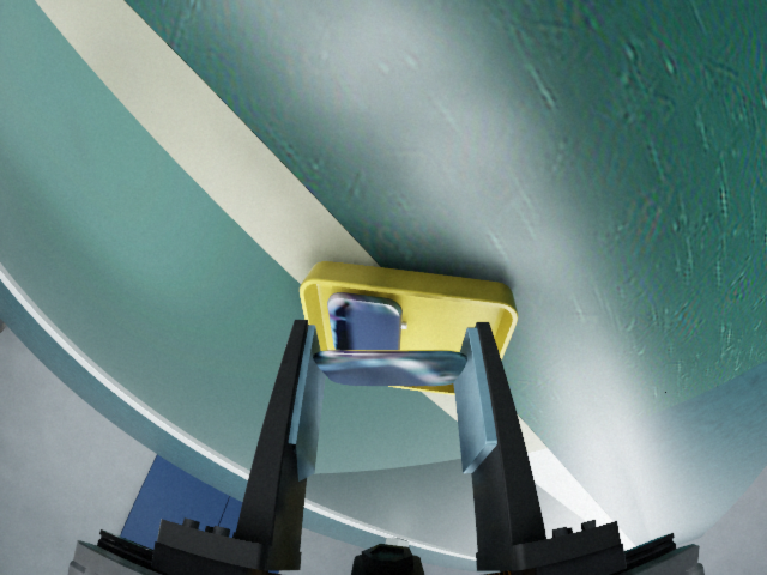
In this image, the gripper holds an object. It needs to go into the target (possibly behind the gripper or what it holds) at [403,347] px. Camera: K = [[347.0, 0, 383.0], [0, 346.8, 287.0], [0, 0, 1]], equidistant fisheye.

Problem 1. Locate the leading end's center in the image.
(391, 367)

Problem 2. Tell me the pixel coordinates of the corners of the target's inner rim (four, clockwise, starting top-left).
(301, 281), (517, 308), (481, 396), (320, 372)

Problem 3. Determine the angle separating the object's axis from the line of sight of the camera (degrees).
73.6 deg

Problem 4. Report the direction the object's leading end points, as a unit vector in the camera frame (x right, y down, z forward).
[0.03, -0.87, 0.49]

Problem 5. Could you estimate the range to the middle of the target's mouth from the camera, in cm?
16.2 cm

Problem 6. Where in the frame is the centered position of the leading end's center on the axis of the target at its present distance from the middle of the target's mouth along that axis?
(390, 414)

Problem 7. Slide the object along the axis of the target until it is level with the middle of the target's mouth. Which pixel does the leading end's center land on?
(406, 295)

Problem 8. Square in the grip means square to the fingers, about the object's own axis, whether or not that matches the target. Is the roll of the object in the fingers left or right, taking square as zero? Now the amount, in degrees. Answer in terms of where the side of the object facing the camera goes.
left, 5.2 deg

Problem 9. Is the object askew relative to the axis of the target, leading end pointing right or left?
left

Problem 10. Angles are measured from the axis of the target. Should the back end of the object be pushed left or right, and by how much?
Left, 9.6°

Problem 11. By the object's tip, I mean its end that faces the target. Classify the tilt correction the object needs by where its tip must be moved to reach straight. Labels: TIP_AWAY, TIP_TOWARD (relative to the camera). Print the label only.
TIP_AWAY

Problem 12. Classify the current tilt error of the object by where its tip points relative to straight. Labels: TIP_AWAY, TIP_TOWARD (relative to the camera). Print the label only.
TIP_TOWARD

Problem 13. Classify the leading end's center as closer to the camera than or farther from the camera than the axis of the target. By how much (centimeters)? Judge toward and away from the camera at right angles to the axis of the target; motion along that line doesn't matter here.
closer, 3.25 cm

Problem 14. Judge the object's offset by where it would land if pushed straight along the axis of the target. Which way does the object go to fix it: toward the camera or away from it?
Away from the camera, 32.5 mm.

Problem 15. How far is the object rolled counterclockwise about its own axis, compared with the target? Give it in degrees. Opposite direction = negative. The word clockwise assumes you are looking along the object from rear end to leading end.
3.4

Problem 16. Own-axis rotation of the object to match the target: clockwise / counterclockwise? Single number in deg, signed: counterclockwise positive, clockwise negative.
-3.4
